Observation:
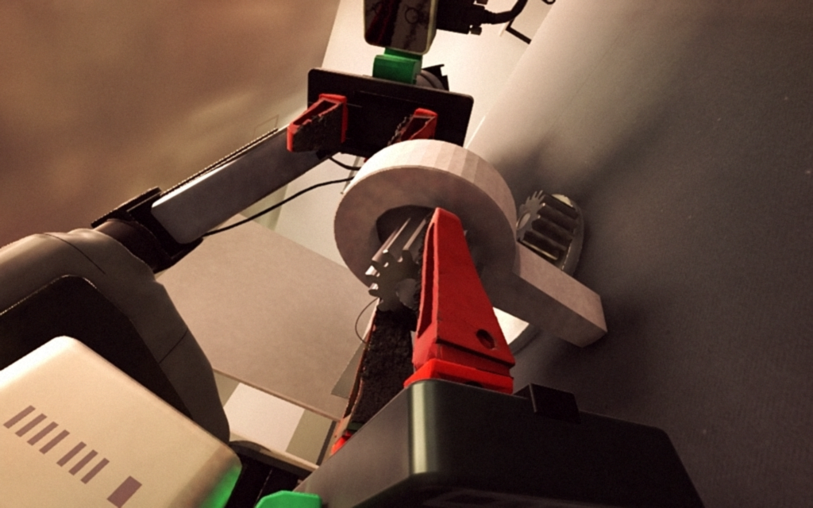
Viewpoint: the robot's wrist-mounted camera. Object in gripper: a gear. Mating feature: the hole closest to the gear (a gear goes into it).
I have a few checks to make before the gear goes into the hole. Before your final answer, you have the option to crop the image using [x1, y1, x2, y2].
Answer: [280, 150, 520, 390]
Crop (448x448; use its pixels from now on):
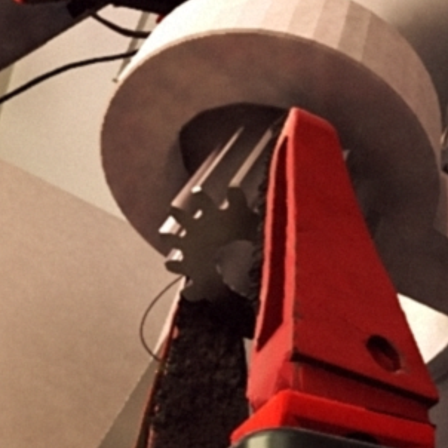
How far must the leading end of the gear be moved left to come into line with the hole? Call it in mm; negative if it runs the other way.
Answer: 8
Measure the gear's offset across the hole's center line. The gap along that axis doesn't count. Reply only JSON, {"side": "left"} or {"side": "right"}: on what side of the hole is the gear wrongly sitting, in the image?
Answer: {"side": "right"}
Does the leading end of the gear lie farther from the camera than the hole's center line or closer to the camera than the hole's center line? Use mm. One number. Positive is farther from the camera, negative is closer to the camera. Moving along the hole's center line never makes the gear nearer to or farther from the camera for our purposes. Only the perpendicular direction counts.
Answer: -2
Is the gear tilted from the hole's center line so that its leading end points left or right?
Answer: Right
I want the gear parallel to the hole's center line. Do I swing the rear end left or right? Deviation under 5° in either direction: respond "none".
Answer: Right
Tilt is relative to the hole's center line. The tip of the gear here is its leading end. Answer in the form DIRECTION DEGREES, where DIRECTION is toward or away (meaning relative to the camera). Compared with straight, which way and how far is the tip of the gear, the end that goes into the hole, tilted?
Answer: away 2
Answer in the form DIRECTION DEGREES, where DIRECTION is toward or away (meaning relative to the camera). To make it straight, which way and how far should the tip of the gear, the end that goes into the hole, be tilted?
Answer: toward 2
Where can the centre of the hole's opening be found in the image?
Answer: x=259, y=187
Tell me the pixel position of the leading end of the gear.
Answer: x=291, y=201
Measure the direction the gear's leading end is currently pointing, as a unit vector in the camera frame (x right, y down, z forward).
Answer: [0.38, -0.56, 0.74]
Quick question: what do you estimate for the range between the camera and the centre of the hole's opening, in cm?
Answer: 15.9 cm
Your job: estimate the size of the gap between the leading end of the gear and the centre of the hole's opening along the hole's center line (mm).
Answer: 4 mm
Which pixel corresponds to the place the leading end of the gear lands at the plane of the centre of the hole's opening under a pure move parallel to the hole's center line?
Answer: x=293, y=190
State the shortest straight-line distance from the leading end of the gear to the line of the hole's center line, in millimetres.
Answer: 8 mm
